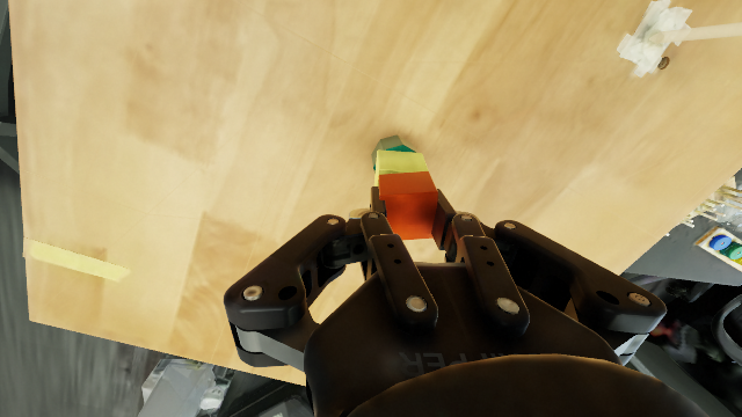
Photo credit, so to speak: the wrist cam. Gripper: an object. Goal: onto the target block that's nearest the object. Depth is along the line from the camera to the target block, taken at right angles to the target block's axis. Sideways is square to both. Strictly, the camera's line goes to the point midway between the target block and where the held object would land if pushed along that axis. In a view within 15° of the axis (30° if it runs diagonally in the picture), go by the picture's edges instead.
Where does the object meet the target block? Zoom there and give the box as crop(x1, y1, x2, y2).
crop(340, 120, 460, 240)
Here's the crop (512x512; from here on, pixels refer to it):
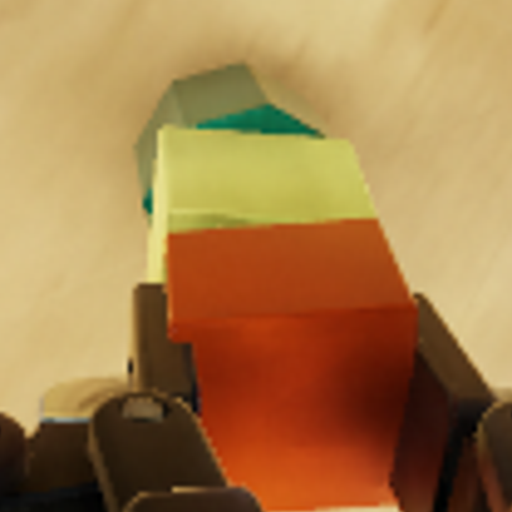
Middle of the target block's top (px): (264, 300)
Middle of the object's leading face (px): (272, 315)
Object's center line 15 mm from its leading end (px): (286, 367)
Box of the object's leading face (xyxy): [162, 213, 381, 408]
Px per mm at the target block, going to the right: 6.3
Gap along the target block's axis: 6.1 mm
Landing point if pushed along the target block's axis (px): (266, 300)
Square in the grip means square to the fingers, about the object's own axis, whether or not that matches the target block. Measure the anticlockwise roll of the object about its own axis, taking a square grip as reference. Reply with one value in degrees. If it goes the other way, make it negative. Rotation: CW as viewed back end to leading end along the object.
7
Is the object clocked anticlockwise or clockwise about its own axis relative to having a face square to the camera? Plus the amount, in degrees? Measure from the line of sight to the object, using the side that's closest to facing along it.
14° clockwise
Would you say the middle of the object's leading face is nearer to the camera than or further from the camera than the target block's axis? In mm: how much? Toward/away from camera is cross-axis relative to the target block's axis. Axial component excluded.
0.2 mm further
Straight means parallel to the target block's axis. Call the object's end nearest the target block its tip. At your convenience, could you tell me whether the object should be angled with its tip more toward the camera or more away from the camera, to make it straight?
Away
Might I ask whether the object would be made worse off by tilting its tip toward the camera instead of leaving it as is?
Yes
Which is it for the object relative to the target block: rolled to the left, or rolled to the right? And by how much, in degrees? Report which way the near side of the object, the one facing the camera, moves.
9° left
